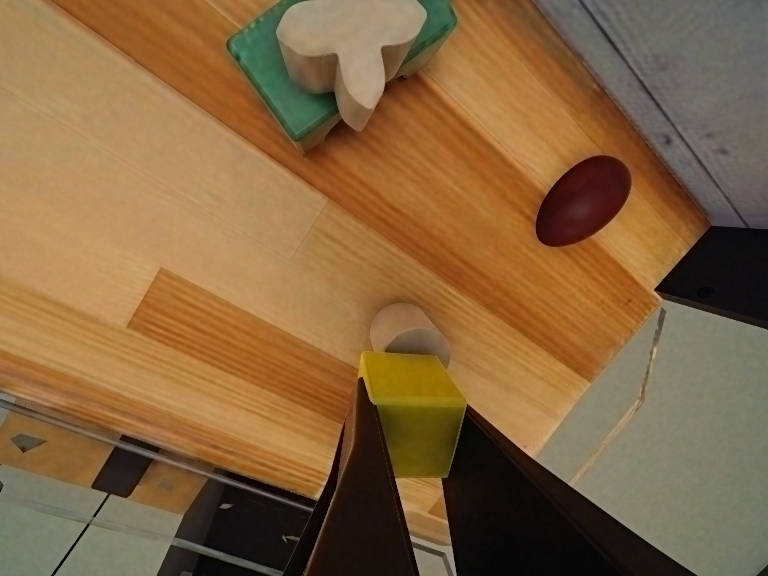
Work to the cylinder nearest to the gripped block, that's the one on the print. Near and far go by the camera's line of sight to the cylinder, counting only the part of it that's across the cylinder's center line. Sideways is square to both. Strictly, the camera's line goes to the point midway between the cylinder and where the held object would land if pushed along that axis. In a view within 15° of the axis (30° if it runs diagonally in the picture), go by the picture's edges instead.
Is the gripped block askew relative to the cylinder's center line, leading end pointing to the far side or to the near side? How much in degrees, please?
Far side, 1°

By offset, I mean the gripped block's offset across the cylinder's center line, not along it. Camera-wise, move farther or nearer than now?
Nearer

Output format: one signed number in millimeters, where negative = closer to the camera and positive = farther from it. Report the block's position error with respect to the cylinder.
4.3

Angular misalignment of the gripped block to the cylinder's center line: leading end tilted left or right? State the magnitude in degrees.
Right, 1°

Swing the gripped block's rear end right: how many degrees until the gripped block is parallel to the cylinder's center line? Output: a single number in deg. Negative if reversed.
1

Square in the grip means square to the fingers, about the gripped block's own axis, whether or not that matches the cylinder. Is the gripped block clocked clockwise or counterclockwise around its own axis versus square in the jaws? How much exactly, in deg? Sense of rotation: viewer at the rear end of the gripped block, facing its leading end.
Counterclockwise, 5°

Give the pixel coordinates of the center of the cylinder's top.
[416, 361]

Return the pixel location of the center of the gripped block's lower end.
[393, 386]

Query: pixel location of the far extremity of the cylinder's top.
[428, 389]

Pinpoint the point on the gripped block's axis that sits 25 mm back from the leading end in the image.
[409, 433]

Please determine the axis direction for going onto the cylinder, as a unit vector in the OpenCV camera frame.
[-0.18, -0.27, 0.95]

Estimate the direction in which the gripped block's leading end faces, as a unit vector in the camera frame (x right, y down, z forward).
[-0.16, -0.26, 0.95]

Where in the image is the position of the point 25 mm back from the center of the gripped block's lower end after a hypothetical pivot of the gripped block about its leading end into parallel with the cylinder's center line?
[411, 433]

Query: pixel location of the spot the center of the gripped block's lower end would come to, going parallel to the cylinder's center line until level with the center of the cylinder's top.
[392, 383]
